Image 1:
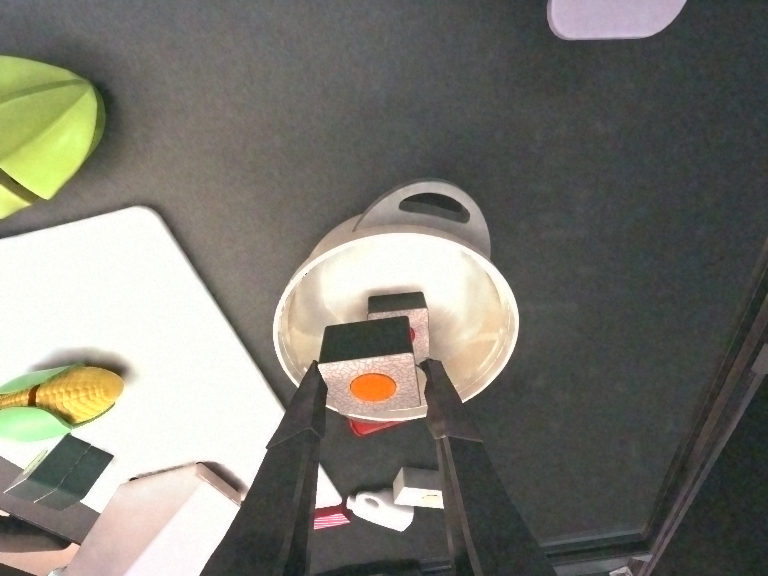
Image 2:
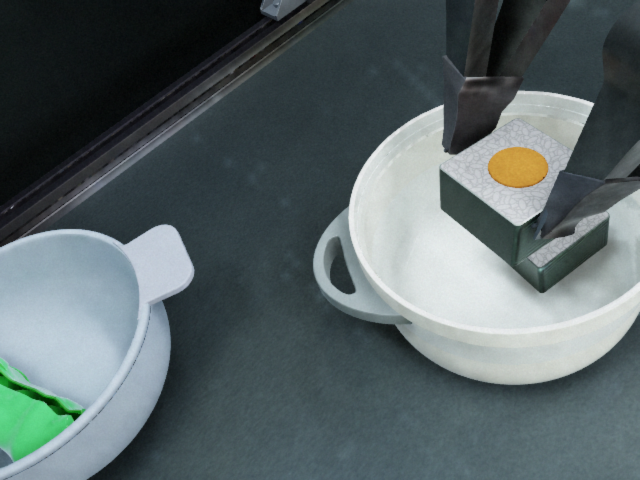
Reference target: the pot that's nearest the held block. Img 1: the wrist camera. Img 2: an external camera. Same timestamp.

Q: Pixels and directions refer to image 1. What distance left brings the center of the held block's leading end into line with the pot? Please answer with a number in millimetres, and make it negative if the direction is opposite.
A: -11
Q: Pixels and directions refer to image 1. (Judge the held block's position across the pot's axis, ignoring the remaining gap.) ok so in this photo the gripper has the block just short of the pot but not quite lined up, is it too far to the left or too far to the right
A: too far to the left
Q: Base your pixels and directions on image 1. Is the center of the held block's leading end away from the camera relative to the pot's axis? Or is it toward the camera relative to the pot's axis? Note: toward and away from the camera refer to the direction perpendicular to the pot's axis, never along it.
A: toward
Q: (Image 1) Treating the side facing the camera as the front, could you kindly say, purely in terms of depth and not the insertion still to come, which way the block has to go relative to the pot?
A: Toward the back
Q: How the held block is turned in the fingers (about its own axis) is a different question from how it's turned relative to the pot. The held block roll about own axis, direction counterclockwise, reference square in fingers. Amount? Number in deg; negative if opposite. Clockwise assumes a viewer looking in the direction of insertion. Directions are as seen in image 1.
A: 8
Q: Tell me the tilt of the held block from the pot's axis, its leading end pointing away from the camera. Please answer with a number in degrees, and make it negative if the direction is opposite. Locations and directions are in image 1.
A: -6
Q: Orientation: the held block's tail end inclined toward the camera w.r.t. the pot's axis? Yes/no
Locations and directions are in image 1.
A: no
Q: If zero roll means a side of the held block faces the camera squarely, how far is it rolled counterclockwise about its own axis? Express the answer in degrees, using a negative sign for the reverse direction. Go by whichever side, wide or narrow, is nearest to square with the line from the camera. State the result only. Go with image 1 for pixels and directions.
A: 10
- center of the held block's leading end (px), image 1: (373, 347)
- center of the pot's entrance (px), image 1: (396, 347)
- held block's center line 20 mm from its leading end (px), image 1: (373, 384)
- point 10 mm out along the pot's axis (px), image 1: (398, 362)
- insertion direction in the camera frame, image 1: [-0.03, -0.53, 0.85]
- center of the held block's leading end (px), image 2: (513, 211)
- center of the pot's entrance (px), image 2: (502, 194)
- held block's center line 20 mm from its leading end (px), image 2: (517, 170)
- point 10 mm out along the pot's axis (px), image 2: (501, 175)
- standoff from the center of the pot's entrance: 3 mm
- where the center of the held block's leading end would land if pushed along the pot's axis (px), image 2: (513, 217)
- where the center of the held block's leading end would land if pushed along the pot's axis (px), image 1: (373, 342)
